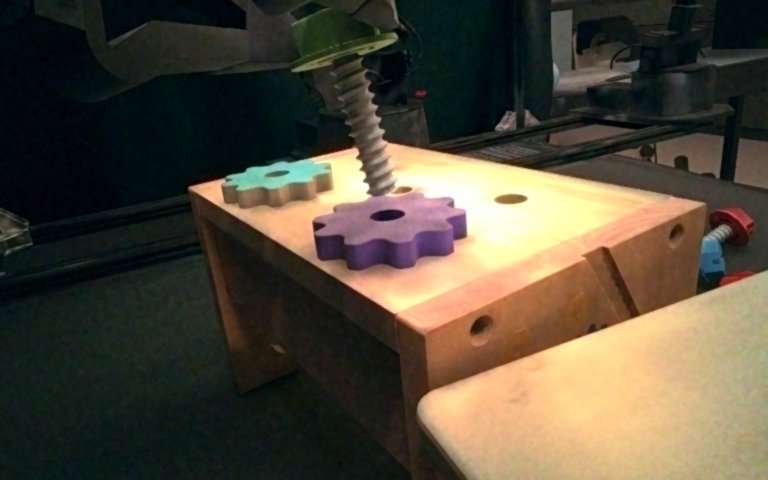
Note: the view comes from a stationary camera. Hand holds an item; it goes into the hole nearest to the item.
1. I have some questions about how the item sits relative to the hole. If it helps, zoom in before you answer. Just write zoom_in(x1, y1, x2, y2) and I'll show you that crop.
zoom_in(280, 90, 480, 290)
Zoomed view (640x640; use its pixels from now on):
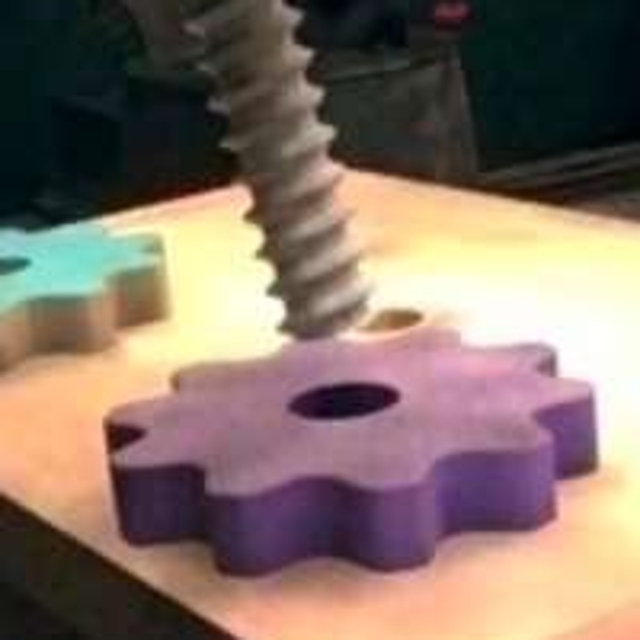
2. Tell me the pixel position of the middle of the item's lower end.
(330, 330)
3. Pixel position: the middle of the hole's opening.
(343, 399)
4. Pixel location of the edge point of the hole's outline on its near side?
(345, 418)
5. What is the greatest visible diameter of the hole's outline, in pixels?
112 px
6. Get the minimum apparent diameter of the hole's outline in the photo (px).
35 px
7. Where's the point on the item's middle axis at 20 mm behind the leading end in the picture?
(276, 145)
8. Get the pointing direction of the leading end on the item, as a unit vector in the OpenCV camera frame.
[0.28, 0.93, 0.24]
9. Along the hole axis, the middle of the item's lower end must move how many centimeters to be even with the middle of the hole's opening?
0.79 cm
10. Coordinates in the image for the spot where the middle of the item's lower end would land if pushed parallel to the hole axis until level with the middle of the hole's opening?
(338, 401)
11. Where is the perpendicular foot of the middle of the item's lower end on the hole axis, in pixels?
(336, 329)
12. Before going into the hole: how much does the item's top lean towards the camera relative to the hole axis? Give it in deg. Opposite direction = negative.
-7
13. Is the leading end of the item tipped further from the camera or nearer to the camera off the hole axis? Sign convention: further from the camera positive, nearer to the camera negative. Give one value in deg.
-7
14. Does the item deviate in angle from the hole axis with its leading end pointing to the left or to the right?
right
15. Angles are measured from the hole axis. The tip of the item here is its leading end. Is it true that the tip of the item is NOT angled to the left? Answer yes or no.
yes
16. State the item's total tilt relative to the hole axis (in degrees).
12 deg
